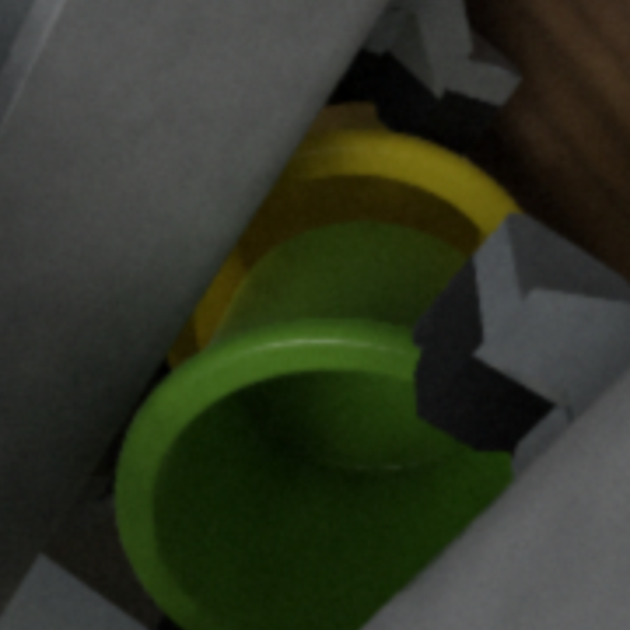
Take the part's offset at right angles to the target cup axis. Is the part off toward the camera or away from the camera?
away from the camera

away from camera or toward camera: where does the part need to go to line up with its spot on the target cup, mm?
toward camera, 1.1 mm

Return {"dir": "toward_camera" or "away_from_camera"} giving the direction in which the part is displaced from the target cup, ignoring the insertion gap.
{"dir": "away_from_camera"}

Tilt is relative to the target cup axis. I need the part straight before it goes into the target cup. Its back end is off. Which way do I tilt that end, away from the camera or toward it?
Toward the camera.

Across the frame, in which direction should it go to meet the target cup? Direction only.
left

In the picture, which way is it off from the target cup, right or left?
right

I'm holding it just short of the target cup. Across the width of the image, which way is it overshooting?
To the right.

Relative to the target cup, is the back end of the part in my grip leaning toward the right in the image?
No
